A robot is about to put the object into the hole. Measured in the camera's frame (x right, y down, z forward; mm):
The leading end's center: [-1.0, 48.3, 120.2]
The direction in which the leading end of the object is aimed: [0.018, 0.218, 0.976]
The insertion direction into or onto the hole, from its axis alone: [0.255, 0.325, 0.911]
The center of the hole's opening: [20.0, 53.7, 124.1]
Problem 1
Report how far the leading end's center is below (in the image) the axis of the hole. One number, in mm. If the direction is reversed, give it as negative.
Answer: -4
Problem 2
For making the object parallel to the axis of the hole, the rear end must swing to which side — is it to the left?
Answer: Yes
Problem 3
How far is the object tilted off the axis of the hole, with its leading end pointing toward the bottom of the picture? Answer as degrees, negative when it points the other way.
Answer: -7.1
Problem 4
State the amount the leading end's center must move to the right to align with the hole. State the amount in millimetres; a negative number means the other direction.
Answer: 19
